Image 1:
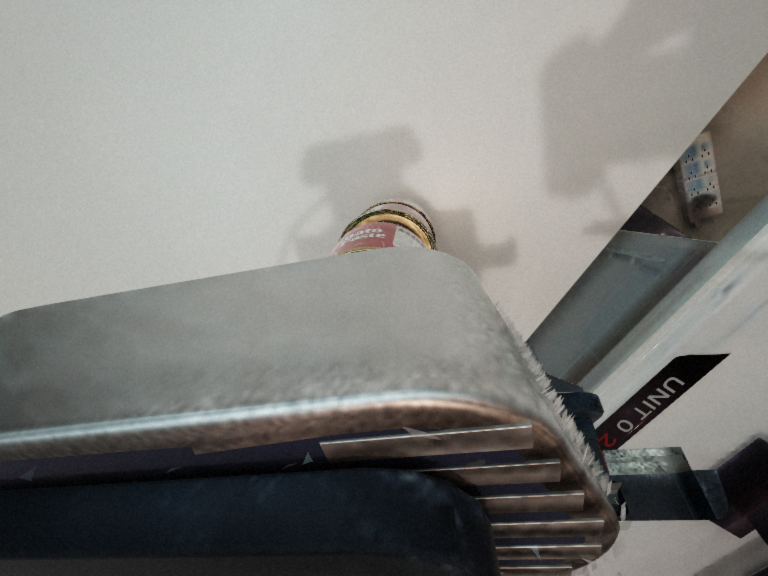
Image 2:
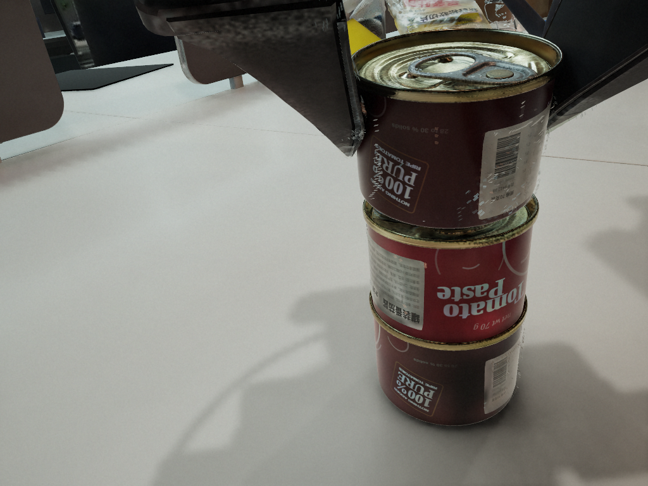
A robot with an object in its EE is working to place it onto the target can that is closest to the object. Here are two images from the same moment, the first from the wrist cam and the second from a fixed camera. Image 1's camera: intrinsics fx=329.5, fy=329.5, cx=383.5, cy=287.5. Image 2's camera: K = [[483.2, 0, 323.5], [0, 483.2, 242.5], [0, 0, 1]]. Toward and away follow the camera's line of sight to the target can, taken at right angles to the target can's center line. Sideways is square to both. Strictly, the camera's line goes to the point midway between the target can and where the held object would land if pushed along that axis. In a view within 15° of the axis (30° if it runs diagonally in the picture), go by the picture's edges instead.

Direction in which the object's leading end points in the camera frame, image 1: [0.09, -0.48, 0.87]
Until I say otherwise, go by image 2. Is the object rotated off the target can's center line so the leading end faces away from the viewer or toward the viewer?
Away
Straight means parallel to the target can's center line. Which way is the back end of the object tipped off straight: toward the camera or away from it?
The back end is tipped toward the camera.
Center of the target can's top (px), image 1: (386, 261)
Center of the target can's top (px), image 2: (447, 200)
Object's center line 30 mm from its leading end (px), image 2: (451, 88)
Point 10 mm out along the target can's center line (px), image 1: (384, 267)
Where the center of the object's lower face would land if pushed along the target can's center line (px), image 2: (444, 203)
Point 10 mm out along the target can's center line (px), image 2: (447, 170)
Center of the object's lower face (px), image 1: (382, 270)
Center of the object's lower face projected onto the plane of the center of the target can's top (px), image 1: (384, 266)
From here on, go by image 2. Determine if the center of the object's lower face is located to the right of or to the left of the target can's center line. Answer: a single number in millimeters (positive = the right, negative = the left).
-0.6
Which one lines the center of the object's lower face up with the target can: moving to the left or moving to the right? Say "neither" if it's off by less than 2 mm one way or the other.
neither
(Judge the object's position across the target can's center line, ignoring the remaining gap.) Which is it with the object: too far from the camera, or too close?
Too close to the camera, 2.9 mm.
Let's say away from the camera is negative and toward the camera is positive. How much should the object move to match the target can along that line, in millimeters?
-2.9 mm
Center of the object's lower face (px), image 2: (445, 184)
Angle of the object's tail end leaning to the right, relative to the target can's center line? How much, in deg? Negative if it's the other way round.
+2
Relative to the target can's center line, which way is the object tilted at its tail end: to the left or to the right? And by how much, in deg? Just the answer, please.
Right, 2 deg
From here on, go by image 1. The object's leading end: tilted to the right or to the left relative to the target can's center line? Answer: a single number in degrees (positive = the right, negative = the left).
-4
